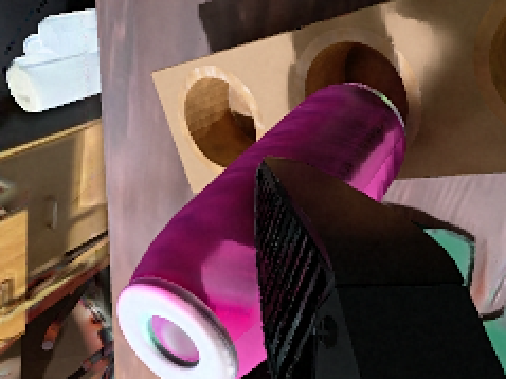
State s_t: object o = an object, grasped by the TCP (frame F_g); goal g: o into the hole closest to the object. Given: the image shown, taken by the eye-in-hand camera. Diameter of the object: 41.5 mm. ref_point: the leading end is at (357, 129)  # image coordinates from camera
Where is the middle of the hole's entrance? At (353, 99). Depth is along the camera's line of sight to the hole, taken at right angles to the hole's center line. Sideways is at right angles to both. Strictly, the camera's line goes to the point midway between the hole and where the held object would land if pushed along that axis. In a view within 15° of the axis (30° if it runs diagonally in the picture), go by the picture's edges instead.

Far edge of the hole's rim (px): (315, 124)
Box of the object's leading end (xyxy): [312, 82, 406, 173]
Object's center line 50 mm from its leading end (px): (292, 203)
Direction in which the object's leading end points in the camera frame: [0.43, -0.42, 0.80]
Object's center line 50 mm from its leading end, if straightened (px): (273, 184)
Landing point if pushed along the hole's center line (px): (366, 123)

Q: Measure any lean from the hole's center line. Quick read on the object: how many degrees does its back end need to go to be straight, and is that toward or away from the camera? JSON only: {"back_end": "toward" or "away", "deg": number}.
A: {"back_end": "away", "deg": 2}

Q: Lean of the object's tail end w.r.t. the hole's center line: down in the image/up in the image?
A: Down

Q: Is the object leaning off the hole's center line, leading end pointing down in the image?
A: No
